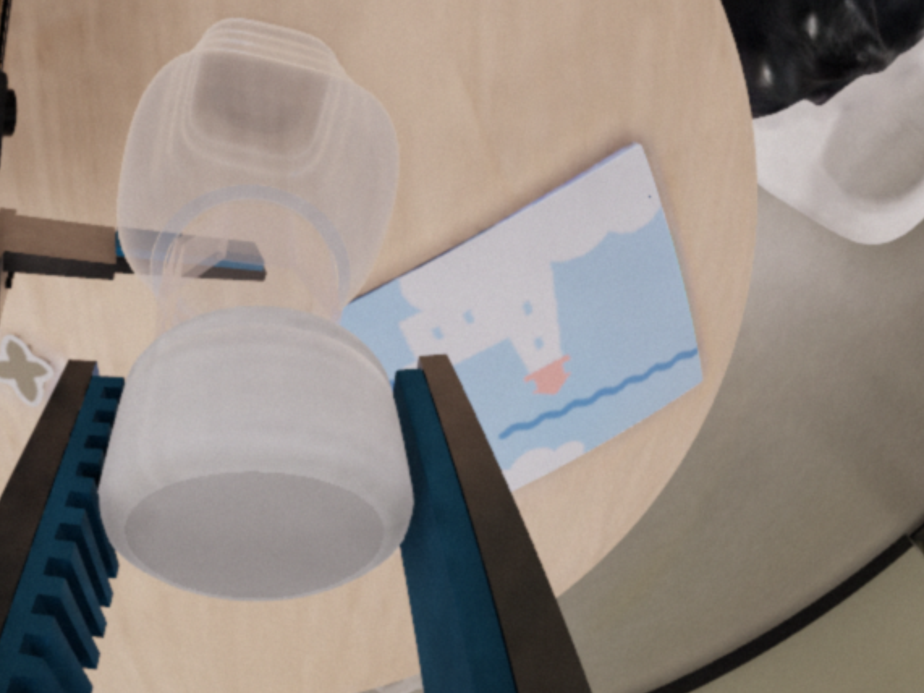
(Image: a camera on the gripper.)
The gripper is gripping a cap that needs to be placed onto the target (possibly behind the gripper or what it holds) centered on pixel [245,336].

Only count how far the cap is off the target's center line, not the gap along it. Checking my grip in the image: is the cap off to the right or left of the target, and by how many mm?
Right, 2 mm
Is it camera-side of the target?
No.
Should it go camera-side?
Yes.
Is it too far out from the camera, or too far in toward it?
Too far out from the camera, 2 mm.
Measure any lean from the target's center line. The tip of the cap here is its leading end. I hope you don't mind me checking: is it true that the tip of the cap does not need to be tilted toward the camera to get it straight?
Yes
